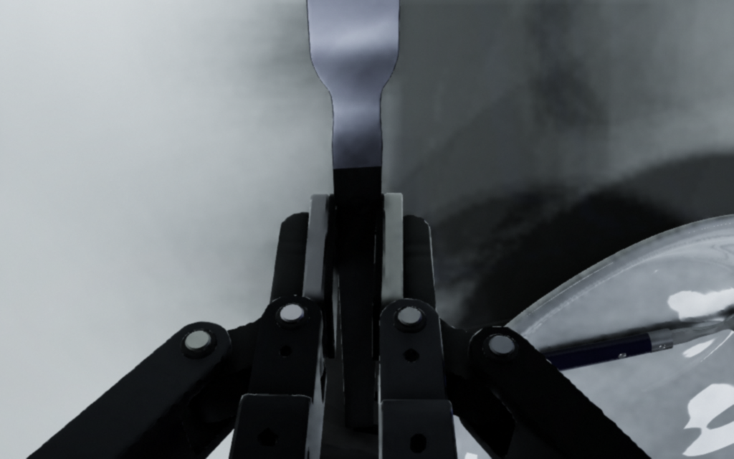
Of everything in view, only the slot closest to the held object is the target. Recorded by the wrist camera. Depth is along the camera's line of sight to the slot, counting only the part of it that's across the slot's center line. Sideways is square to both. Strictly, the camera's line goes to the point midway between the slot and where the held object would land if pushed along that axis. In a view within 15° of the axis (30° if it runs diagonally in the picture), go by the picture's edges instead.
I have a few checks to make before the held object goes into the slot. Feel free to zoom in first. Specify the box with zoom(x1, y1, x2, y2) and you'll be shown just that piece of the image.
zoom(300, 349, 410, 459)
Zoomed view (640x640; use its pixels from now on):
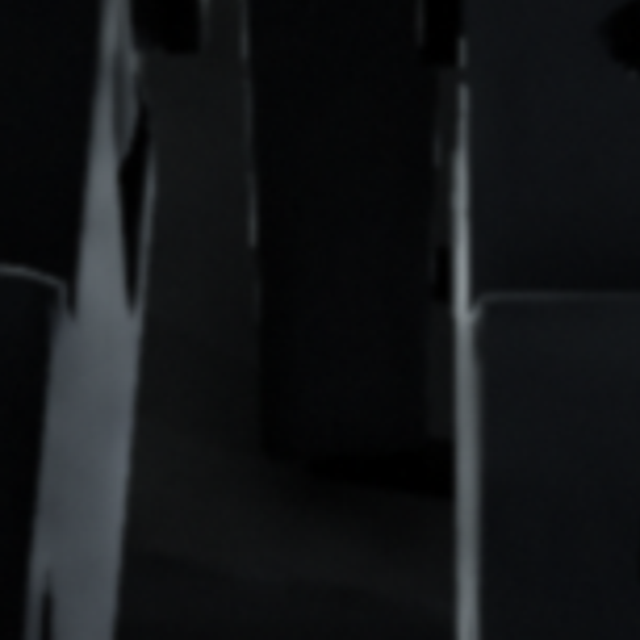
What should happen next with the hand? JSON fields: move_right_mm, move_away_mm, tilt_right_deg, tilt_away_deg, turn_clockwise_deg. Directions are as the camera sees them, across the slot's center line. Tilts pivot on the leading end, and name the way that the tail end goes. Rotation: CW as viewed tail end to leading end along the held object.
{"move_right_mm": 3.1, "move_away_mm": 2.0, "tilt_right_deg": 14, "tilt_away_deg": 6, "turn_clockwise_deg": 8}
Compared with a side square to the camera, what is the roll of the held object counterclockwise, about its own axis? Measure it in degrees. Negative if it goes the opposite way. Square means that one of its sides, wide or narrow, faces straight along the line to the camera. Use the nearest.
+5
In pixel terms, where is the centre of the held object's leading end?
[343, 447]
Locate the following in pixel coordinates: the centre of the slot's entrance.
[395, 460]
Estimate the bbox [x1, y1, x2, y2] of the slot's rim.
[307, 415, 480, 506]
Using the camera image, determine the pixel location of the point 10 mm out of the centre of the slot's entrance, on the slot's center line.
[439, 371]
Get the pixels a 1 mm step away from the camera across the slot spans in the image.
13.8
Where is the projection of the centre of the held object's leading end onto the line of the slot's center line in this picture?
[402, 446]
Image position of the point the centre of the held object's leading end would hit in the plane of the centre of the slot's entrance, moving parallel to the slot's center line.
[337, 461]
